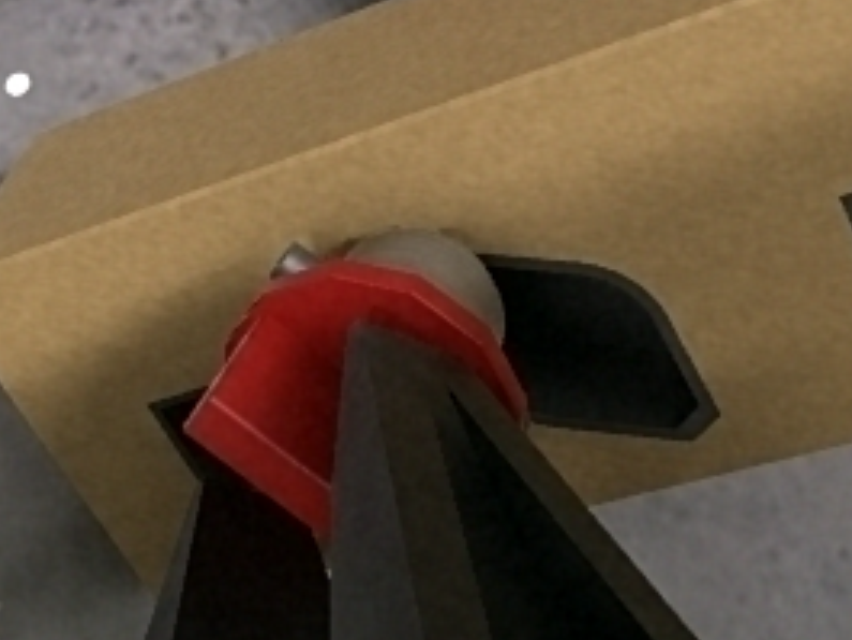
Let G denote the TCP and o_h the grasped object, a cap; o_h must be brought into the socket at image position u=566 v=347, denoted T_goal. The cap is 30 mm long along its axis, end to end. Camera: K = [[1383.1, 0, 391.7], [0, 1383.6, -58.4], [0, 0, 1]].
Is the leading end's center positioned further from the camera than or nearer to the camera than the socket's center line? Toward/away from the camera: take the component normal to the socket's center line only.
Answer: Nearer
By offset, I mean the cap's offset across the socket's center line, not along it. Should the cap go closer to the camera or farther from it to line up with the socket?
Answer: Farther
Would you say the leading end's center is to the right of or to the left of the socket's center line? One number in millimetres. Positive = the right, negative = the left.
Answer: -14.1
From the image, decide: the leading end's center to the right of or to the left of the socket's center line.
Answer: Left
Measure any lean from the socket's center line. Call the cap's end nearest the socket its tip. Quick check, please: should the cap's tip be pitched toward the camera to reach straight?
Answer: Yes
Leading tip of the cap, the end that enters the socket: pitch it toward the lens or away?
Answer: Toward the lens
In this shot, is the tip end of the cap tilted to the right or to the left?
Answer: It's tilted to the right.
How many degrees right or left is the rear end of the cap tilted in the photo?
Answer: 9° left.
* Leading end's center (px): (426, 292)
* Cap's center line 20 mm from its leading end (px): (361, 423)
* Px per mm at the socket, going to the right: 10.3
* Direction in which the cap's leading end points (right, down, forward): [0.29, -0.32, 0.90]
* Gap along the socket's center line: 1.9 mm
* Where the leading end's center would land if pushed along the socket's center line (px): (428, 279)
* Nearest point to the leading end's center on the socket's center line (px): (566, 360)
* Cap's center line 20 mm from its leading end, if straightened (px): (395, 446)
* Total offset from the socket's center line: 15.2 mm
